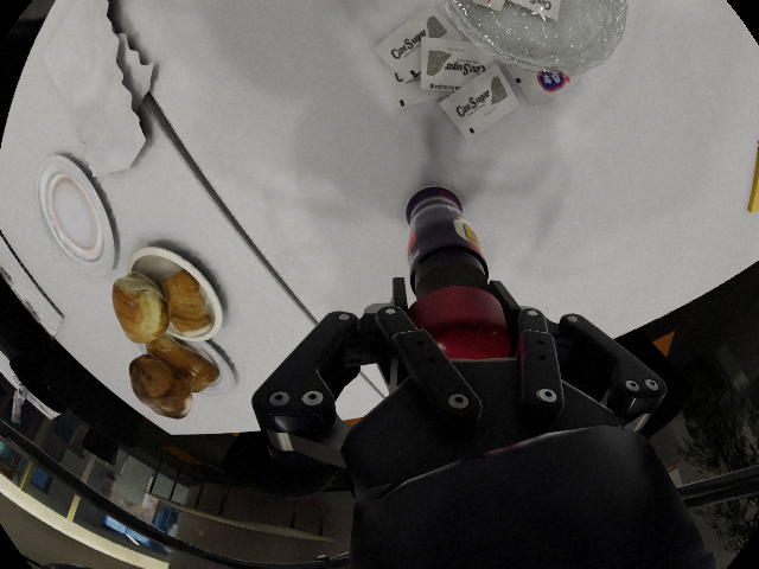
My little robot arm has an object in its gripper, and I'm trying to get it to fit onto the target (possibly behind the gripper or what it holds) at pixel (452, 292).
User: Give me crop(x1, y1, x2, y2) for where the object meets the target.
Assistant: crop(360, 230, 560, 430)
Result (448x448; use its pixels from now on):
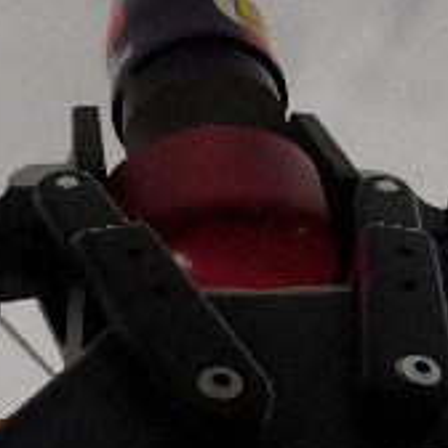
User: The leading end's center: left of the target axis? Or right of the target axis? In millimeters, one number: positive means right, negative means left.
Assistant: -2.8
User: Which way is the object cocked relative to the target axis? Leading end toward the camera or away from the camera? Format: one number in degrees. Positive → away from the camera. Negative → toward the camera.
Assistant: -3
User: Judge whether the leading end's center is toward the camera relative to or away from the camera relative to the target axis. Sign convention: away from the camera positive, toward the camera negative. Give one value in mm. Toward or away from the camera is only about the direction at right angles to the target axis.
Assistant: -3.3
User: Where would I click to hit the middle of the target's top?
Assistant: (206, 138)
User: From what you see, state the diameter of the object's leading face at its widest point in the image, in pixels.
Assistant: 228 px
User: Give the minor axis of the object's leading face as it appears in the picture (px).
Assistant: 152 px
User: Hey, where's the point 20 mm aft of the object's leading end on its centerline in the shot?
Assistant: (220, 283)
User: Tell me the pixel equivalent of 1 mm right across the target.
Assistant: 3.9
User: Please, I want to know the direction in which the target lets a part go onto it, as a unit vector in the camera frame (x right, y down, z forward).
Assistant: [0.05, -0.61, 0.79]
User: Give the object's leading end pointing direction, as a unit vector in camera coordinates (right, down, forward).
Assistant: [0.04, -0.65, 0.76]
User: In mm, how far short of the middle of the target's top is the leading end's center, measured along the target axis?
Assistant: 28.0 mm
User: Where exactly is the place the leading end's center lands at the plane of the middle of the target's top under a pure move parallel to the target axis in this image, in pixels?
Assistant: (193, 131)
